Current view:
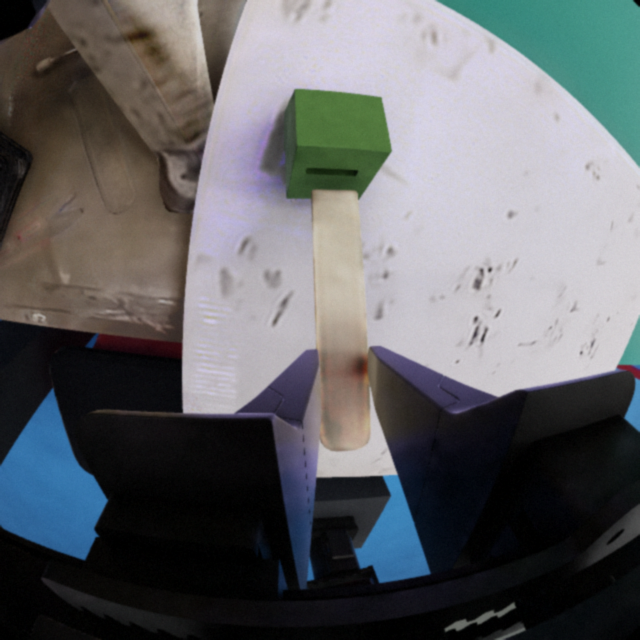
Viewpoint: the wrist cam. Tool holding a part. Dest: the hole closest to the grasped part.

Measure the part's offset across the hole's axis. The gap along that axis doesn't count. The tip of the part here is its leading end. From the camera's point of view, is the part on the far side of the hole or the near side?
The far side
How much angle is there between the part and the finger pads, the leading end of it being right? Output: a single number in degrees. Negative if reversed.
1
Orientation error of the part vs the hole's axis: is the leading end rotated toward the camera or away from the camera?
away
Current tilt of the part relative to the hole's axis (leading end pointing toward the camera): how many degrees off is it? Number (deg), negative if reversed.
-3
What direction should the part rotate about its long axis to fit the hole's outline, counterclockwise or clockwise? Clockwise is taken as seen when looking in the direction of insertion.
clockwise
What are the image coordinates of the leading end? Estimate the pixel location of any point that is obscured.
(334, 190)
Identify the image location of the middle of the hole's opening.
(331, 171)
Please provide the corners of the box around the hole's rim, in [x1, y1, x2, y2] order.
[304, 167, 358, 176]
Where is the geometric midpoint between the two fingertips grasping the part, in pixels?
(340, 363)
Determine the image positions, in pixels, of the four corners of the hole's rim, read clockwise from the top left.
(306, 167), (358, 170), (355, 176), (304, 174)
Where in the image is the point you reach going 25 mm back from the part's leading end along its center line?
(337, 250)
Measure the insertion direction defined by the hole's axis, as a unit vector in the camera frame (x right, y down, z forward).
[-0.06, -0.99, 0.08]
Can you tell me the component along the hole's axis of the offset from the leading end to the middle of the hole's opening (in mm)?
5.7
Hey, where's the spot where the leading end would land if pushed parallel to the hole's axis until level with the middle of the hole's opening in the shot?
(333, 178)
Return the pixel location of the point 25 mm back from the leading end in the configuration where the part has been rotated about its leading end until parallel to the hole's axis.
(339, 251)
